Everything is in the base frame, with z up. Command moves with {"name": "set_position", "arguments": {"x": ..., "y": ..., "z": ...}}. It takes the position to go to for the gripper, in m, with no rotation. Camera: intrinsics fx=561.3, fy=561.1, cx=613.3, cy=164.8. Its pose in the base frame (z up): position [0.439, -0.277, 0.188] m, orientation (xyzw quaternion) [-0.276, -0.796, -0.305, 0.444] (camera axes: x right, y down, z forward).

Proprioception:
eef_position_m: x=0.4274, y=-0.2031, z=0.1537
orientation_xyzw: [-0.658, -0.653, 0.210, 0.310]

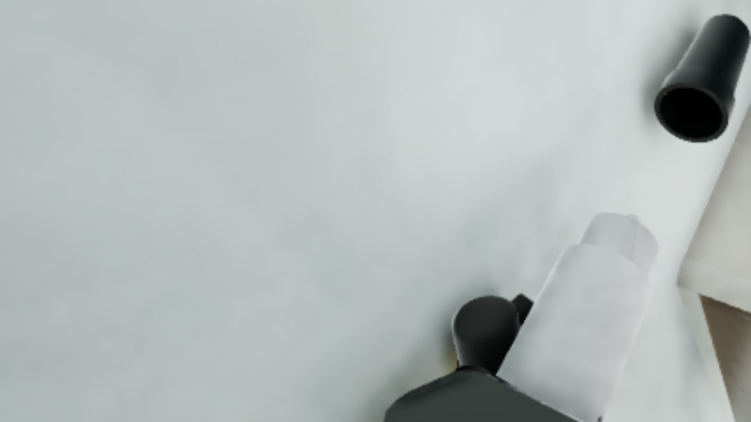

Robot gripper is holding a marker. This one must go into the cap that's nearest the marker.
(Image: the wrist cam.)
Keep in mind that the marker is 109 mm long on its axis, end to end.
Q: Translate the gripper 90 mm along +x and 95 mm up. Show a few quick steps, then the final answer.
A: Now at x=0.4274, y=-0.2031, z=0.1537
Move by x=0.0900, y=0.0000, z=0.0950
x: 0.4274 + 0.0900 = 0.5174
y: -0.2031 + 0.0000 = -0.2031
z: 0.1537 + 0.0950 = 0.2487
So: {"name": "set_position", "arguments": {"x": 0.5174, "y": -0.2031, "z": 0.2487}}

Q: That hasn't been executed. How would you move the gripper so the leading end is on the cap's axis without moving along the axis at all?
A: {"name": "set_position", "arguments": {"x": 0.4278, "y": -0.1984, "z": 0.1537}}
